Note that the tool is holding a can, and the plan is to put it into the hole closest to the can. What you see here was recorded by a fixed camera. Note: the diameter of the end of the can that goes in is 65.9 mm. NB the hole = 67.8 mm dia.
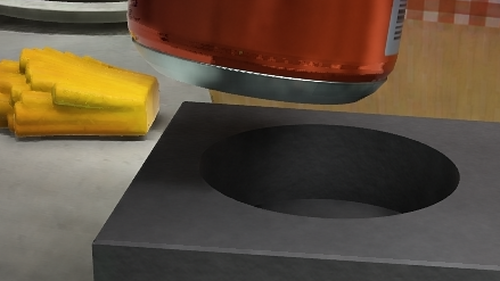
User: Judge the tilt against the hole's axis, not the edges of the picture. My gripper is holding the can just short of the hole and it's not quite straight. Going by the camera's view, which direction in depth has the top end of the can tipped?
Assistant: Away from the camera
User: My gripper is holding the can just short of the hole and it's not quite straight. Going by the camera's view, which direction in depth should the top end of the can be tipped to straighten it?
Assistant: Toward the camera
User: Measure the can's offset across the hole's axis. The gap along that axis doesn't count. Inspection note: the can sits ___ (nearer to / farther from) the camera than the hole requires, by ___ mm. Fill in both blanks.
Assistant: Nearer to, 2.1 mm
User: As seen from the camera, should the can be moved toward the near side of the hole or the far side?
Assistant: far
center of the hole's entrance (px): (330, 166)
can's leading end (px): (258, 81)
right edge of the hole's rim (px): (458, 171)
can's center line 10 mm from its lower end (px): (264, 41)
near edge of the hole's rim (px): (333, 218)
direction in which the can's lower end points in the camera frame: [-0.17, 0.94, 0.29]
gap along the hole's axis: 22.5 mm
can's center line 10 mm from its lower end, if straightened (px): (259, 41)
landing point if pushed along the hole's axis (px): (257, 166)
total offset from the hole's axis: 18.8 mm
